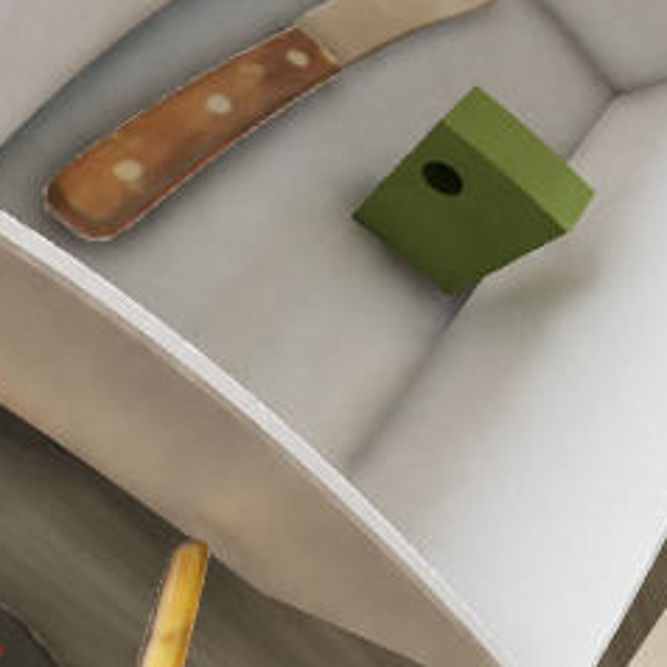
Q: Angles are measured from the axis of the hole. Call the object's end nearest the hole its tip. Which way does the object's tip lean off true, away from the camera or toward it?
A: Away
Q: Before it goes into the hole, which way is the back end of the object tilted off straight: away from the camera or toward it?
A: The back end is tilted 8° toward the camera.
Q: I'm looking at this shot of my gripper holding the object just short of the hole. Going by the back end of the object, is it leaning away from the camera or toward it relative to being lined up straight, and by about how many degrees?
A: Toward the camera, 8°
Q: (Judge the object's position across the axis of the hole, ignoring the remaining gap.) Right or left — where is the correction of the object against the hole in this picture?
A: Left
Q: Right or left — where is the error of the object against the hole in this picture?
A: Right
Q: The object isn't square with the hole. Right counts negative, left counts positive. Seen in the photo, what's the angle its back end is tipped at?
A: -18°
